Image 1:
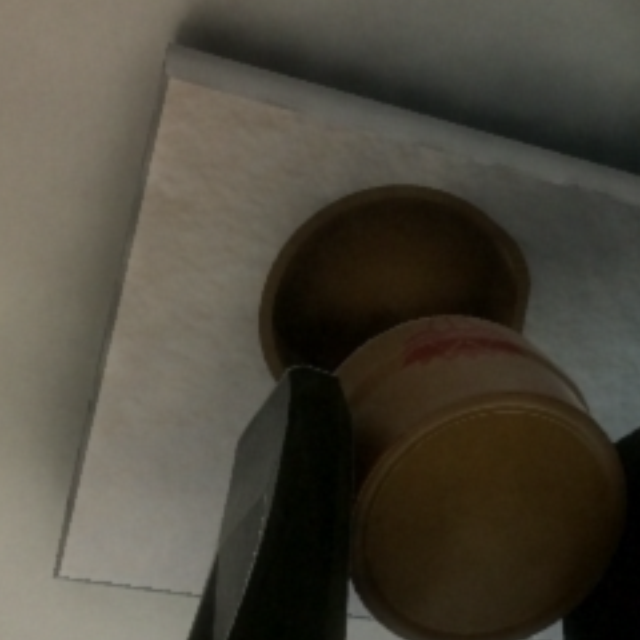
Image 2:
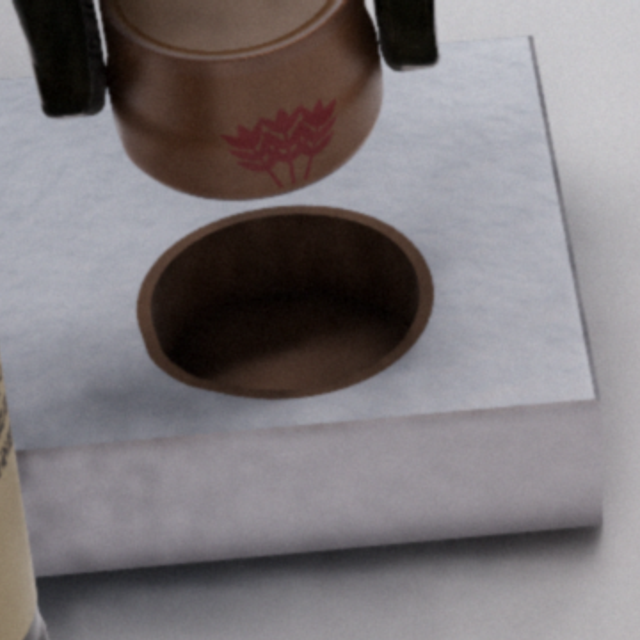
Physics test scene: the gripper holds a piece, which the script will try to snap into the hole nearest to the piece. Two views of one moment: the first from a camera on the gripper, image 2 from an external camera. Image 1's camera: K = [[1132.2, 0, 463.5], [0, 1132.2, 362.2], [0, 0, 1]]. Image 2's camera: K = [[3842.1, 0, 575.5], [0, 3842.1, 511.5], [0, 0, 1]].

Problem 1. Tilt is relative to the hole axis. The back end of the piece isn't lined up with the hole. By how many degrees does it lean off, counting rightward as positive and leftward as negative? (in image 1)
+5°
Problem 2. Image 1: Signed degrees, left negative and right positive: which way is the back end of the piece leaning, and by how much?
+5°
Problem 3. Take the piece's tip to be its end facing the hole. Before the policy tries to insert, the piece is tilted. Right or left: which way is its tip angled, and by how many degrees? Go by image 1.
Left, 5 degrees
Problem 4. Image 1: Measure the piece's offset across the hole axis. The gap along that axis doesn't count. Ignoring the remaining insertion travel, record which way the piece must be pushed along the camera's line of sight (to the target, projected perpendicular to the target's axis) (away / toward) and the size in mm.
Toward, 5.3 mm
